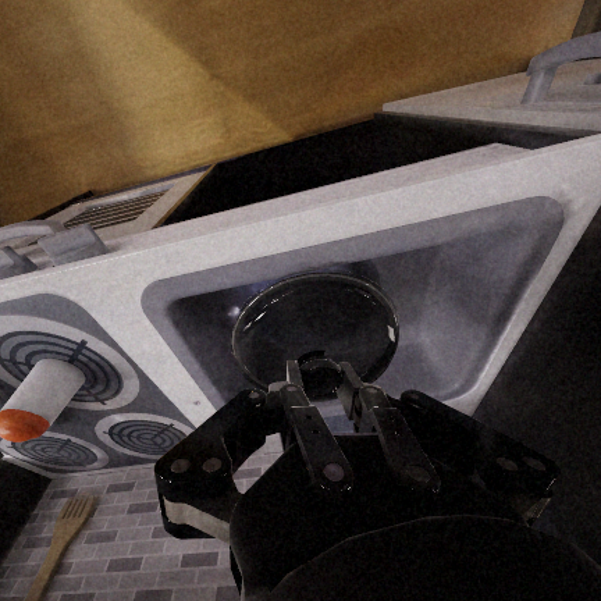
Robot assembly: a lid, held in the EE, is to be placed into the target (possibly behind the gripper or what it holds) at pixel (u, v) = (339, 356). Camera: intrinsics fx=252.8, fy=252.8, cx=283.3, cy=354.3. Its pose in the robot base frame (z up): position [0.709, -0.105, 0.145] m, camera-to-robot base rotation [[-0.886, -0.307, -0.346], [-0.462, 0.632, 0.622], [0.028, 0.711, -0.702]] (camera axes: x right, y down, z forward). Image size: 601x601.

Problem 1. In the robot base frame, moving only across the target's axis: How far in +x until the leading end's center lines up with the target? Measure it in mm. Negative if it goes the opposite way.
-32
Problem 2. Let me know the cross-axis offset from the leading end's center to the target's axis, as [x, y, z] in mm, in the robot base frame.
[-31.5, 8.2, 0.0]
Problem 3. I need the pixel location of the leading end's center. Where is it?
(313, 344)
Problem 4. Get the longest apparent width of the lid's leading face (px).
168
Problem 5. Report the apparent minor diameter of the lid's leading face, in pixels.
123
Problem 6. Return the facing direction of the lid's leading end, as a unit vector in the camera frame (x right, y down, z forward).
[-0.03, -0.71, 0.70]
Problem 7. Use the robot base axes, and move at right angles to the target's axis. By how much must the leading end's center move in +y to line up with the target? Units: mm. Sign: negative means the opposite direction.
8
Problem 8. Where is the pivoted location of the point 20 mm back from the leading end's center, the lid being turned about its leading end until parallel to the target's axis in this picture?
(316, 365)
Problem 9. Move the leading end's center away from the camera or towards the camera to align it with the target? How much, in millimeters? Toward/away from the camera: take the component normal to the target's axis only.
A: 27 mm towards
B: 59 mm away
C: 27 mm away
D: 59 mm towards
C
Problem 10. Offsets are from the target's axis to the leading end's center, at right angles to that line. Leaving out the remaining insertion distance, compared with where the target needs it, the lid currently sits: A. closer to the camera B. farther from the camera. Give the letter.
A
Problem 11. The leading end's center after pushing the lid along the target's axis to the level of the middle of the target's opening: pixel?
(312, 336)
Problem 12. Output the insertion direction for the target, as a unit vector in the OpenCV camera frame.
[-0.03, -0.71, 0.70]
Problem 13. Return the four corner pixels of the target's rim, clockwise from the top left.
(159, 302), (541, 222), (459, 392), (239, 422)
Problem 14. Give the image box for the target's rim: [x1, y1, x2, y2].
[159, 222, 541, 422]
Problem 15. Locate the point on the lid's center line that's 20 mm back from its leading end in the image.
(316, 365)
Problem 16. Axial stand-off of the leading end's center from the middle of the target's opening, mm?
9 mm
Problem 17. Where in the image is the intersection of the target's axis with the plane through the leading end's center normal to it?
(341, 364)
